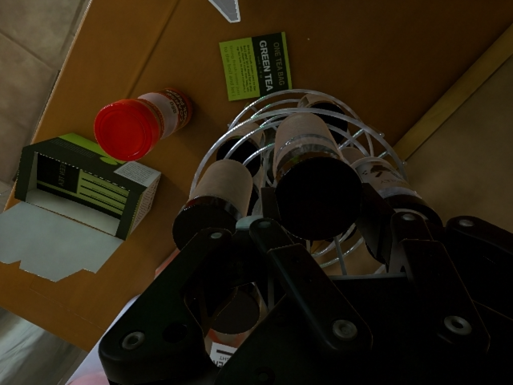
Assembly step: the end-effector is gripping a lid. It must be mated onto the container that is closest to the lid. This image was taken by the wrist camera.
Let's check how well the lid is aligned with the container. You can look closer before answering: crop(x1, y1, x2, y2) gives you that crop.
crop(240, 90, 390, 240)
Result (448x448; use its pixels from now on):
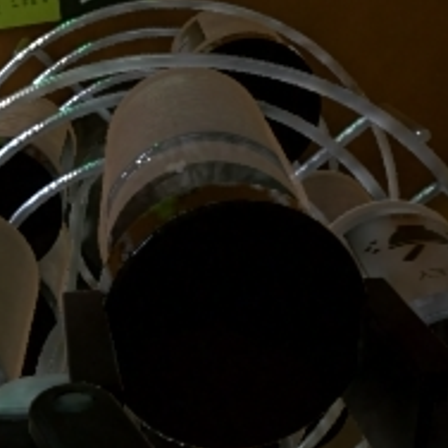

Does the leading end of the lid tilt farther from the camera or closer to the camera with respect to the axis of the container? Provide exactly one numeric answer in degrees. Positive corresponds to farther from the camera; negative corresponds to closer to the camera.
2

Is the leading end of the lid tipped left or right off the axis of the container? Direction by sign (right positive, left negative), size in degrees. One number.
-6

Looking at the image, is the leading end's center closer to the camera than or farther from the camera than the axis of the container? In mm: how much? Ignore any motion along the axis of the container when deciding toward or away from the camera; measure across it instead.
2.6 mm farther

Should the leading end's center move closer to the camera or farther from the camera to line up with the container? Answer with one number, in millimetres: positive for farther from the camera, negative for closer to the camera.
-2.6
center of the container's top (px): [204, 238]
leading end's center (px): [221, 306]
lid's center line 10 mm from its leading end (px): [233, 328]
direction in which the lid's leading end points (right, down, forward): [-0.02, -0.36, 0.93]
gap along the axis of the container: 28.3 mm
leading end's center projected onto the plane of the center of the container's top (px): [209, 249]
